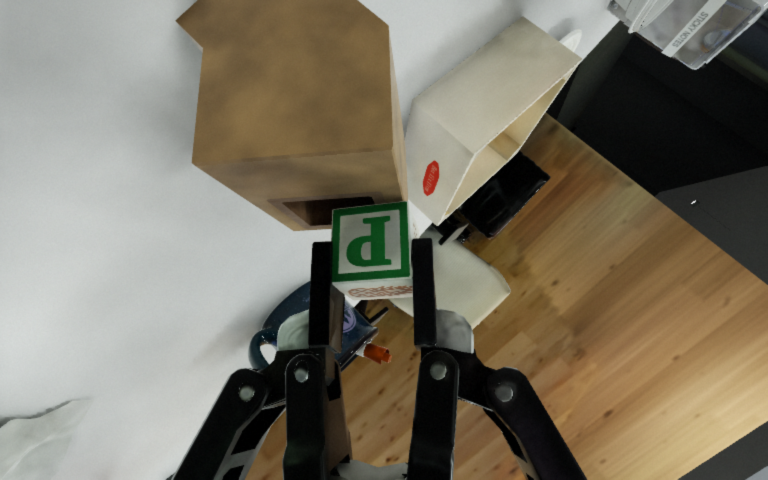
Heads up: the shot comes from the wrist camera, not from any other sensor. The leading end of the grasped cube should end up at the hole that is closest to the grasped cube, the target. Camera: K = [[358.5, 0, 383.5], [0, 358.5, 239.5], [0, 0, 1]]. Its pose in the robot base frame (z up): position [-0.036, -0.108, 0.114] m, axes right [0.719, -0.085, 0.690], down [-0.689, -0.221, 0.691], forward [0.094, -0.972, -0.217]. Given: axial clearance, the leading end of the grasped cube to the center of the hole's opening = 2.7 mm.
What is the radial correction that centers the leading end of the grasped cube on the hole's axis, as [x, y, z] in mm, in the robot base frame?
[-12.1, 3.8, -11.0]
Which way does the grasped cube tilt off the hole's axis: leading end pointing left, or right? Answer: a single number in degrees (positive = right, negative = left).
1
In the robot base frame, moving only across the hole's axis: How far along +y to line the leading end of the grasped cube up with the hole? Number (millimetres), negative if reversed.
3.8
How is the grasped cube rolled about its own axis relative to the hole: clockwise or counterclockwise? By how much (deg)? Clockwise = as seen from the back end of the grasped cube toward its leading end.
Counterclockwise, 6°
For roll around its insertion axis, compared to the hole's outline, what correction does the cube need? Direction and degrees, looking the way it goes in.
Clockwise 6°
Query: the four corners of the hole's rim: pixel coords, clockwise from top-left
(280, 202), (371, 196), (383, 221), (310, 225)
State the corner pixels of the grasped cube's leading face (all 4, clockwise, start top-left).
(331, 208), (408, 199), (419, 230), (354, 236)
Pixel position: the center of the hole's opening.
(337, 212)
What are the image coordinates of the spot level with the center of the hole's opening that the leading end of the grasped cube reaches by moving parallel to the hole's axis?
(378, 213)
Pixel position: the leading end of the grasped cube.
(378, 220)
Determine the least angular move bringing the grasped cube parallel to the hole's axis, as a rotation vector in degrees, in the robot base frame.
[6, 0, 6]
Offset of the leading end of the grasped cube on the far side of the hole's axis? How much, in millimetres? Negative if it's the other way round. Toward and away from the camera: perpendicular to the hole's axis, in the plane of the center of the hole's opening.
1.3
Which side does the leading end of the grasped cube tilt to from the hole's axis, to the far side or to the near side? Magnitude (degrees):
Far side, 8°
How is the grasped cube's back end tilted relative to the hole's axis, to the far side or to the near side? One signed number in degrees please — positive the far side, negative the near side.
-8
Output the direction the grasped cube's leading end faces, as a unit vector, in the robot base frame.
[0.67, -0.15, -0.73]
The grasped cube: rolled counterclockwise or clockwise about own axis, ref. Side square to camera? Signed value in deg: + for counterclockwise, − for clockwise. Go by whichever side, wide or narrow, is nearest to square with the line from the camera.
13
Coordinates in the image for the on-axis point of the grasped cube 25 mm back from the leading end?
(379, 279)
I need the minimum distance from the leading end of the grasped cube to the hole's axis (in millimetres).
16.8 mm
